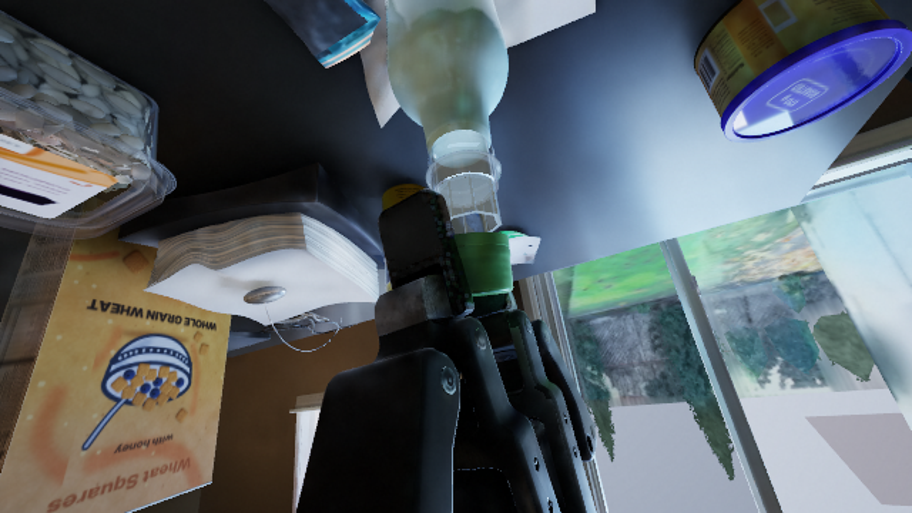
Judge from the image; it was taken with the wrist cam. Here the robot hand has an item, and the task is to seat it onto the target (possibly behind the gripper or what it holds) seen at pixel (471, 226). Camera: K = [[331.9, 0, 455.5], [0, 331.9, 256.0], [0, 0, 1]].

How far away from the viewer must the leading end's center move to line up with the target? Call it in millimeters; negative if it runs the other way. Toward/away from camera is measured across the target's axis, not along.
0
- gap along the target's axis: 5 mm

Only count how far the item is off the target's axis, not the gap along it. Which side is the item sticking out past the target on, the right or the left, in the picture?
left

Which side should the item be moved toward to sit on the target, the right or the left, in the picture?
right

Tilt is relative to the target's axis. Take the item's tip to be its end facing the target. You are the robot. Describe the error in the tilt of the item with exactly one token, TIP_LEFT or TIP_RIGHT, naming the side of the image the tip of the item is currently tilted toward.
TIP_RIGHT
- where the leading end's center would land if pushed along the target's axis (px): x=465, y=226

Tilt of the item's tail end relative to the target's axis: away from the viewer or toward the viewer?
away

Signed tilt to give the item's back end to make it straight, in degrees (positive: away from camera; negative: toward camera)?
-12°
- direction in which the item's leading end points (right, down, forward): [-0.09, -0.98, 0.15]
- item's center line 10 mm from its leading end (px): x=471, y=272
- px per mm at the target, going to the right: 3.1
